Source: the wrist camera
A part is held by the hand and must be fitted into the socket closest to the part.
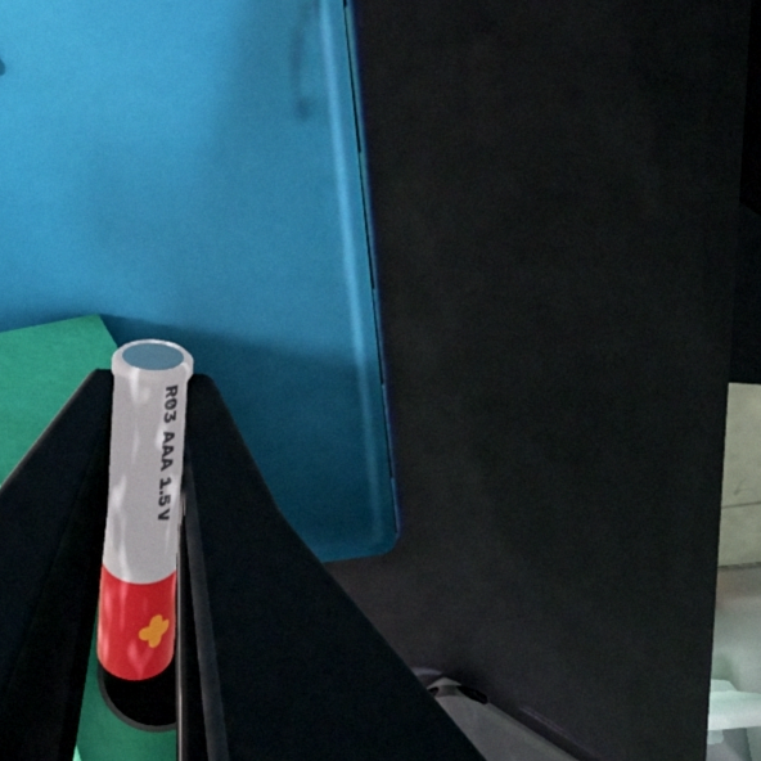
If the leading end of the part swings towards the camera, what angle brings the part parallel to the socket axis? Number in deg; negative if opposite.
-11.8
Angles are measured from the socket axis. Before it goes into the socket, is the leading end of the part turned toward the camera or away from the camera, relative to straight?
toward
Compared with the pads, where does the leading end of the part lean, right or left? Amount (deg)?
left, 0.2°
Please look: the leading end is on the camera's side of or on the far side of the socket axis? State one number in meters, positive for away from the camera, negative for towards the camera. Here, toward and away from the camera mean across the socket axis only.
-0.0002
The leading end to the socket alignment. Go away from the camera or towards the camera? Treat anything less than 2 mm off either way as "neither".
neither
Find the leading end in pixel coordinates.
[134, 658]
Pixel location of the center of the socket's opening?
[156, 669]
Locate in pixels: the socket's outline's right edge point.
[210, 672]
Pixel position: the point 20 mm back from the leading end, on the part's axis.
[142, 525]
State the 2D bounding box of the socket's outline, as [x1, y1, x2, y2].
[103, 619, 209, 725]
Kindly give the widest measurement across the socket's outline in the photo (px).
107 px
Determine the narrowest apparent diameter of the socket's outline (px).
106 px
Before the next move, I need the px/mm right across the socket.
7.2
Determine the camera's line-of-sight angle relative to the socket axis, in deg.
35.2°
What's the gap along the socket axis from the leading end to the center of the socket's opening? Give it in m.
0.0021 m
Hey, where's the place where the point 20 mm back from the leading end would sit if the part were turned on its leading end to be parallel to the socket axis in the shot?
[142, 548]
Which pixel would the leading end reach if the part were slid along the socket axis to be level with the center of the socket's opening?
[134, 668]
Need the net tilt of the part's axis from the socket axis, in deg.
11.8°
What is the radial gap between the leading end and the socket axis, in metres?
0.0031 m
